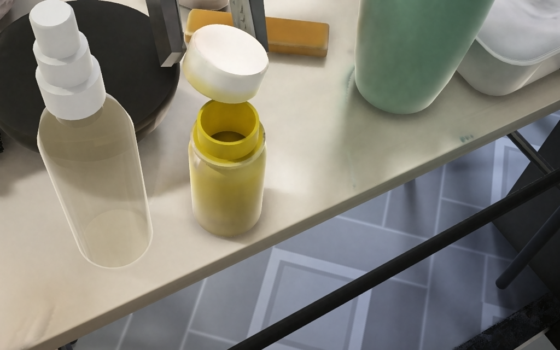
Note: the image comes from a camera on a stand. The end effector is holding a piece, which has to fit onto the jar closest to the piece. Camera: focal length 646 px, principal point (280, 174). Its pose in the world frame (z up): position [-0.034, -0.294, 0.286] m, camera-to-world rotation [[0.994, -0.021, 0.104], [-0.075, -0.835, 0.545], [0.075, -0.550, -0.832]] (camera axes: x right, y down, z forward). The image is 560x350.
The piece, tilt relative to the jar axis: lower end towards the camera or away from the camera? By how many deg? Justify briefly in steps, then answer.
Lower end at (220, 76)
10 mm back along its center line: (228, 56)
If it were straight, that would be at (220, 58)
The difference has a component of 2.9 px away from the camera
At about 1.94 px/mm, that's 2.9 / 1.94 = 1.5 mm
Its tail end leans asin(1.5 / 10) = 9° that way, so its lower end points towards the camera
So: towards, 9 degrees
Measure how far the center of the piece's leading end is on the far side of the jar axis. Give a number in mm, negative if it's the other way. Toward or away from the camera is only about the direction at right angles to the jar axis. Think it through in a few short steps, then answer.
Lower end at (220, 76), jar at (228, 119)
Gap along the axis ≈ 22.3 mm
Pushed straight on, it lands at (220, 112)
Its miss has a component of 7.1 px away from the camera
Scale that way ≈ 1.88 px/mm
Offset = 7.1 / 1.88 = 3.8 mm
So: 3.8
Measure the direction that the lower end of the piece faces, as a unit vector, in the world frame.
[-0.29, -0.14, -0.95]
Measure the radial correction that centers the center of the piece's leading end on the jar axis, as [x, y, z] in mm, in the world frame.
[3.0, -3.9, 0.0]
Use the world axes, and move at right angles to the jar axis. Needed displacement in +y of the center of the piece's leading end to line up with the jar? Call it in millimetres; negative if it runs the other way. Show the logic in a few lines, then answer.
Move right ≈ 3.1 mm, along [1.00, -0.03, 0.00]
Move away from the camera ≈ -3.8 mm, along [0.03, 1.00, 0.00]
y: 3.1 × -0.03 + -3.8 × 1.0 = -3.9 mm
So: -3.9
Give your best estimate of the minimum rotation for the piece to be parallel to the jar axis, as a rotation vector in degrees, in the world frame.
[8, -17, 0]
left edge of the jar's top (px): (196, 119)
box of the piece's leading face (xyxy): [181, 49, 258, 104]
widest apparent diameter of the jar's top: 62 px
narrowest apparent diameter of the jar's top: 49 px
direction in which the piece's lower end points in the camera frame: [-0.35, 0.64, 0.68]
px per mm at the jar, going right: 2.4
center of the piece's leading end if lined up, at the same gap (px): (228, 84)
